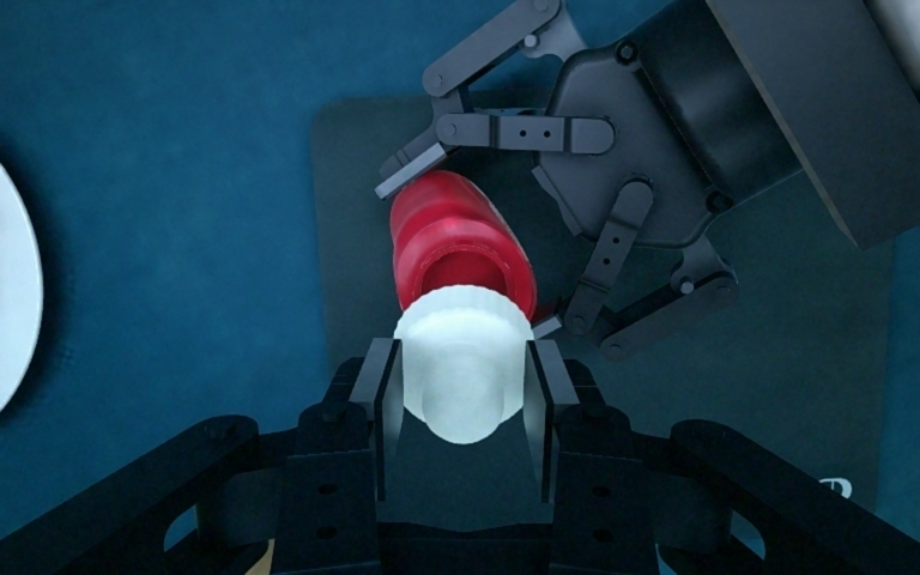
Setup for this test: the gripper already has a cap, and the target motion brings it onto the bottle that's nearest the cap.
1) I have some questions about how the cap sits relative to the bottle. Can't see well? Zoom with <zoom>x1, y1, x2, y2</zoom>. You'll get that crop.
<zoom>310, 220, 640, 550</zoom>
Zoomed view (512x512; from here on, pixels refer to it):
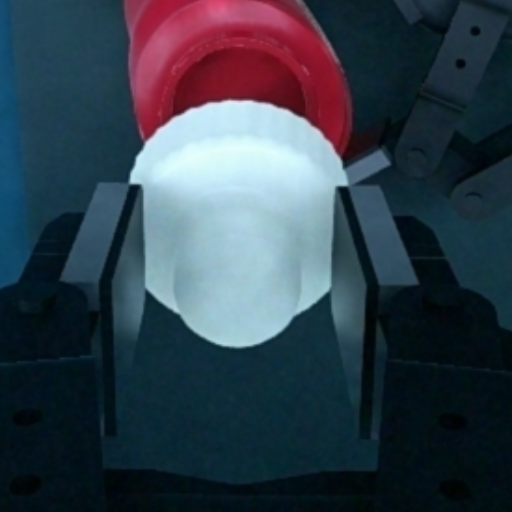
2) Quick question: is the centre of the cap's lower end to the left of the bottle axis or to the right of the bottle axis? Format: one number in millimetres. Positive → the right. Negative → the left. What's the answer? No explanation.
-0.2
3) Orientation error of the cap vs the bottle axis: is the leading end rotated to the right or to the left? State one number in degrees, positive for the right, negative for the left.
0.3
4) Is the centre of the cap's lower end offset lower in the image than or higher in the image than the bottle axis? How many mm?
12.3 mm lower
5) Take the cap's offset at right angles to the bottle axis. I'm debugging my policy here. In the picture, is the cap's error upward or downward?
Downward
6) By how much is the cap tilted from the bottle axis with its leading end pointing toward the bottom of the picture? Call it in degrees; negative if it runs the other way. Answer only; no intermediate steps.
-17.0
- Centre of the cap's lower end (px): (238, 197)
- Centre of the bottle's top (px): (239, 116)
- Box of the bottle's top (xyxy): [159, 36, 319, 194]
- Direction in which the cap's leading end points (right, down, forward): [0.01, -0.44, 0.90]
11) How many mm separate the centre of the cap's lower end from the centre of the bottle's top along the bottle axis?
Can't tell exactly when looking along the axis: roughly 0 to 17 mm. A look from the side would help.
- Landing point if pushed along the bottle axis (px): (238, 181)
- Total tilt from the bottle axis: 17.0°
